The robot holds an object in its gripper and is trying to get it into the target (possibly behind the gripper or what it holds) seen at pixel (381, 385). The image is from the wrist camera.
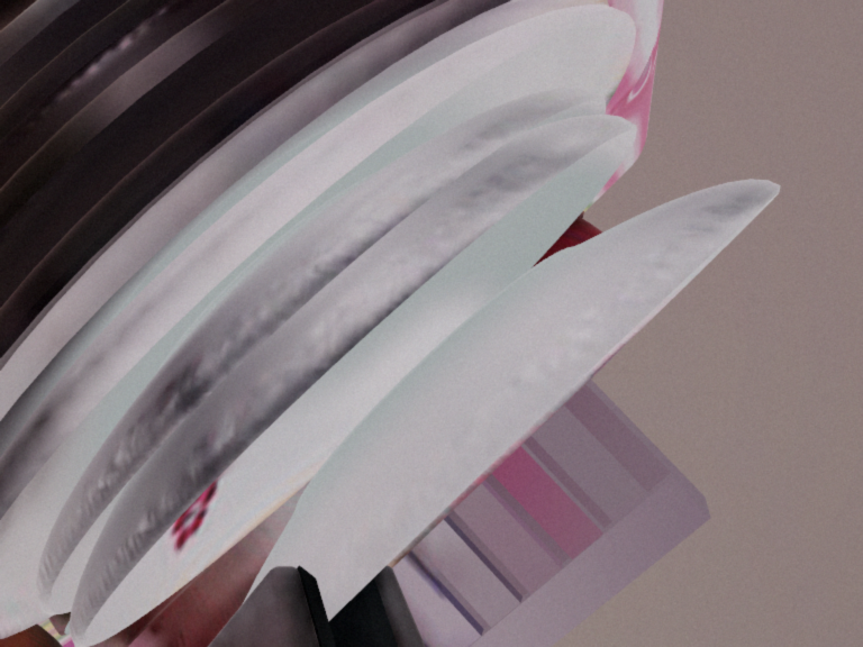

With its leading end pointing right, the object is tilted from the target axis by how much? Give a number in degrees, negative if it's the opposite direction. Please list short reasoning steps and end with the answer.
Leading end at (442, 384)
20 mm back along its center line: (503, 449)
If it were straight, that would be at (503, 449)
The difference has a component of 0.2 px left
At about 4.51 px/mm, that's 0.2 / 4.51 = 0.0 mm
Its back end leans asin(0.0 / 20) = 0° that way
=> 0

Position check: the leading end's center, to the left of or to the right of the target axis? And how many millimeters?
10.2 mm right

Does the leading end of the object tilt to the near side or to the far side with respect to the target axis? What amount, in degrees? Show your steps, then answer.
If it were straight, the object would be seen about 88° from end-on
It's seen about 83° from end-on
Its back end leans 88 - 83 = 5° to the near side, so its leading end points to the far side
=> 5 deg to the far side

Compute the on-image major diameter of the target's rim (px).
740

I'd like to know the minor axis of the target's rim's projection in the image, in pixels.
71

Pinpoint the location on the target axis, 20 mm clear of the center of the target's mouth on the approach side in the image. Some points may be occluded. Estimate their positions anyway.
(442, 451)

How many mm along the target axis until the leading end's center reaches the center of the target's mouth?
9.2 mm

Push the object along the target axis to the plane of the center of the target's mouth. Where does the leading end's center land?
(414, 354)

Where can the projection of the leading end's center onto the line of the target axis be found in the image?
(409, 415)
